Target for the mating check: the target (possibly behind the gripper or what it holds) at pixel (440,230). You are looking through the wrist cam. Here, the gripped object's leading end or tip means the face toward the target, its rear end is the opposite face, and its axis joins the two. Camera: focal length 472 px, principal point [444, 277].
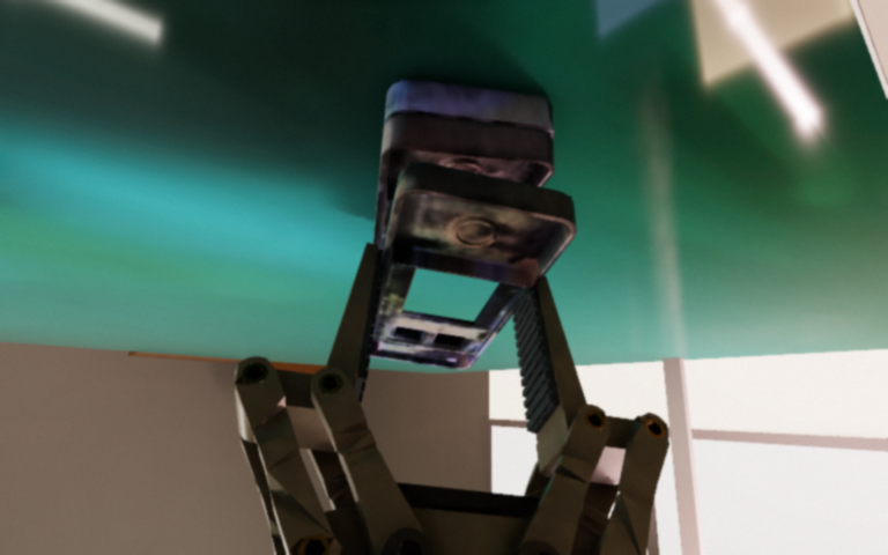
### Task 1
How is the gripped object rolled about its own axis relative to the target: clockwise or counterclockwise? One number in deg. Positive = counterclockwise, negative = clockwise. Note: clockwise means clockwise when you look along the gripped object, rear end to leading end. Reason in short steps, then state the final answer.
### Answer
Across its leading end, its midline runs from [379, 269] to [509, 292]
Matched to the target, that would run from [378, 271] to [510, 291]
So it's rolled about 2° clockwise
Final answer: -2
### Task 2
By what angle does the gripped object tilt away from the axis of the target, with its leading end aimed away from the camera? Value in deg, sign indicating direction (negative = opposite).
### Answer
17
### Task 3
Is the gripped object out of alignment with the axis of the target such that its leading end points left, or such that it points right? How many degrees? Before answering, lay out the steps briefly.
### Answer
Leading end at [445, 281]
10 mm back along its center line: [444, 302]
If it were straight, that would be at [445, 305]
The difference has a component of 1.2 px left
At about 2.47 px/mm, that's 1.2 / 2.47 = 0.5 mm
Its rear end leans asin(0.5 / 10) = 3° that way, so its leading end points right
Final answer: Right, 3°
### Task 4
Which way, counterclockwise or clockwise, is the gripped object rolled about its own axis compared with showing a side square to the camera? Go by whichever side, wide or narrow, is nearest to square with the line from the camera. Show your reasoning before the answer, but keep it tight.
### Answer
Across its leading end, its midline runs from [379, 269] to [509, 292]
Square to the camera, that would run from [378, 276] to [512, 286]
So it's rolled about 11° clockwise
Final answer: Clockwise
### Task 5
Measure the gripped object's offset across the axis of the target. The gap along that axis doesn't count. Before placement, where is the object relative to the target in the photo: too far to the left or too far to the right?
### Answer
It's too far to the right.
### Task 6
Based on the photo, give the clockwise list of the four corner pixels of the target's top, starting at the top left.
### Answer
[381, 144], [564, 164], [470, 273], [370, 266]
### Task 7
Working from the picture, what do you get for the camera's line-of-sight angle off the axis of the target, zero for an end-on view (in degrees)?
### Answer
69°
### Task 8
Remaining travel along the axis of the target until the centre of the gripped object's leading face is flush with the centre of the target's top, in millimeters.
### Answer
24.1 mm
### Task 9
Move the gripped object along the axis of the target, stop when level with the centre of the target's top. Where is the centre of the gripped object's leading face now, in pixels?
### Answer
[446, 227]
